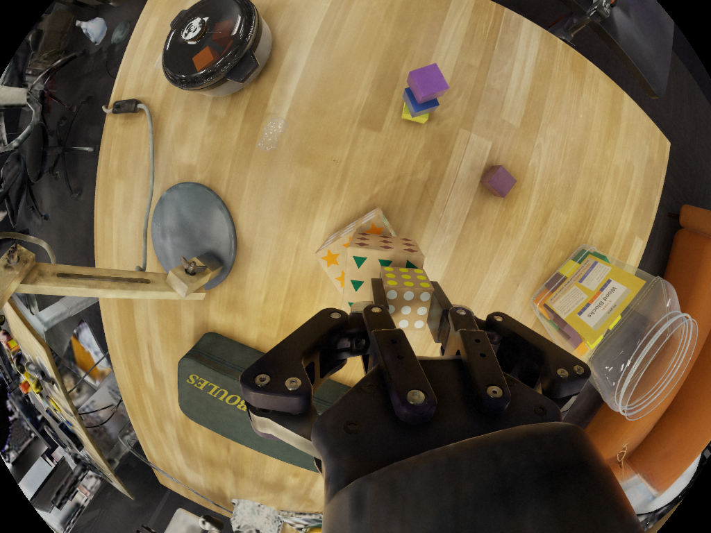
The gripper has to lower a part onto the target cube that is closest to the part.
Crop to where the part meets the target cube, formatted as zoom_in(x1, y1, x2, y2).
zoom_in(320, 200, 510, 390)
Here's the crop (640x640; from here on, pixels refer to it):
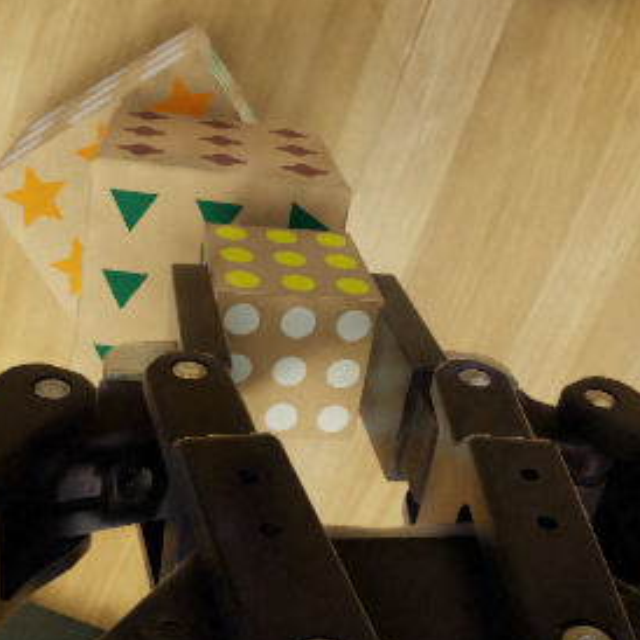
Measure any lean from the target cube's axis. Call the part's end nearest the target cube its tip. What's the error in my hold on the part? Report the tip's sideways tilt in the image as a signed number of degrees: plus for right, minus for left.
-3°
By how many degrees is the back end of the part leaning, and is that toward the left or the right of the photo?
3°, toward the right.
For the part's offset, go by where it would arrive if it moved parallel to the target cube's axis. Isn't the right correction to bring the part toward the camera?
No
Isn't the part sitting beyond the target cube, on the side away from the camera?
No
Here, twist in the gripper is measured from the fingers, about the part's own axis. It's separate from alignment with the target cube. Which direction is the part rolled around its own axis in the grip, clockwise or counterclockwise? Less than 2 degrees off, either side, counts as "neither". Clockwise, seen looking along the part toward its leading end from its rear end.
neither
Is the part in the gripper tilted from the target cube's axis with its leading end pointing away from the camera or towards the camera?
towards
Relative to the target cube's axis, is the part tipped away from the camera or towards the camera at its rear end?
away
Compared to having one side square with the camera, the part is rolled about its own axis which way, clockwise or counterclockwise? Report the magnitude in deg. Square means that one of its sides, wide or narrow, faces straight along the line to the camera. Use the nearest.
22 degrees clockwise
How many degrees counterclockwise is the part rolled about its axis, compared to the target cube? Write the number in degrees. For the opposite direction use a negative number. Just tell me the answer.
+2
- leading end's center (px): (267, 293)
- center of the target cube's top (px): (206, 295)
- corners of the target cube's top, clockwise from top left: (92, 156), (353, 189), (307, 418), (69, 389)
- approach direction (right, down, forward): [0.08, -0.31, 0.95]
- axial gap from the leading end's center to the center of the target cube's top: 7.6 mm
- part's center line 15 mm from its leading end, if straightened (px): (272, 324)
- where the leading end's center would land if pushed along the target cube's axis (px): (264, 279)
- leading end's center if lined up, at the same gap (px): (206, 309)
